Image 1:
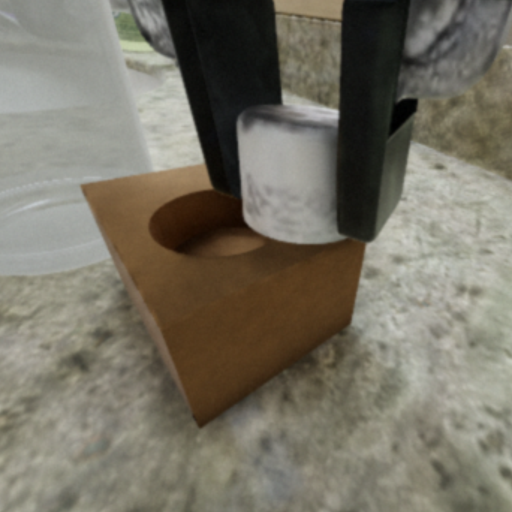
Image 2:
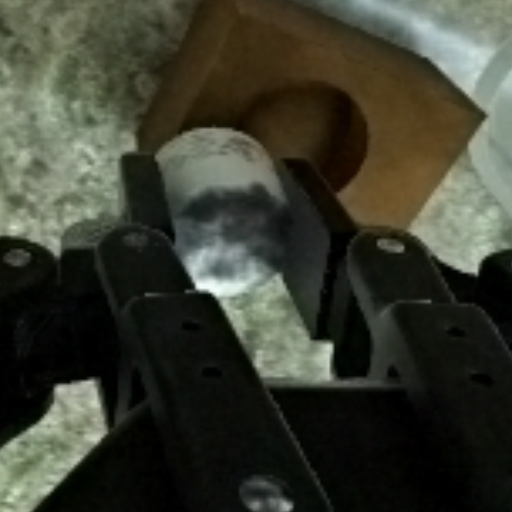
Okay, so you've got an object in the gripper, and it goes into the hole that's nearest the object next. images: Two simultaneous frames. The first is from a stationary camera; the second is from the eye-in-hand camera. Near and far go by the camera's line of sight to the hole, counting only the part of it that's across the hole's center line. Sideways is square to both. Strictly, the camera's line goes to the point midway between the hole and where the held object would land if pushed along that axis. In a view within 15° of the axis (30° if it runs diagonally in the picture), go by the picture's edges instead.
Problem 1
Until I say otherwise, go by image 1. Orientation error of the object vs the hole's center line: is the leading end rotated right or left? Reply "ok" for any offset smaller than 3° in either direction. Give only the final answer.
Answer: ok

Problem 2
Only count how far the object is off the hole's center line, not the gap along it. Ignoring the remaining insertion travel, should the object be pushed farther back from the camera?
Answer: Yes.

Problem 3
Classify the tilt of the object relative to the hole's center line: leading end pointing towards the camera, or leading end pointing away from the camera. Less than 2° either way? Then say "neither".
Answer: Towards

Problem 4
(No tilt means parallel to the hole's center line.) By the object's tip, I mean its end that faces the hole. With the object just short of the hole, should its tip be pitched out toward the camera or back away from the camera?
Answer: Back away from the camera
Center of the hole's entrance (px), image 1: (223, 216)
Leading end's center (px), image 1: (305, 213)
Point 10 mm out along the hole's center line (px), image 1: (217, 178)
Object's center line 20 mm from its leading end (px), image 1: (309, 125)
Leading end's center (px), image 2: (209, 184)
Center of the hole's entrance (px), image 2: (295, 146)
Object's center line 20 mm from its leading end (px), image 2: (223, 240)
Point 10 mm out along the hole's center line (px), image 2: (305, 168)
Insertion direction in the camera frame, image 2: [0.03, -0.43, 0.90]
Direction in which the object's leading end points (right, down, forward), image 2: [-0.01, -0.49, 0.87]
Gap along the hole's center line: 3.6 mm
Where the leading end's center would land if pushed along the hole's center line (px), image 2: (207, 176)
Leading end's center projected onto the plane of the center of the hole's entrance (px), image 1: (305, 225)

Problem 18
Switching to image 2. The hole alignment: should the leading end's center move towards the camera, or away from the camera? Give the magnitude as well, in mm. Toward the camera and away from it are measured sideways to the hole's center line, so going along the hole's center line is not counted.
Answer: Towards, 0.4 mm

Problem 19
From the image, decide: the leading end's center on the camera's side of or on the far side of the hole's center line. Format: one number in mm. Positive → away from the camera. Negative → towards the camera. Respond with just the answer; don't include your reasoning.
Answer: 0.4
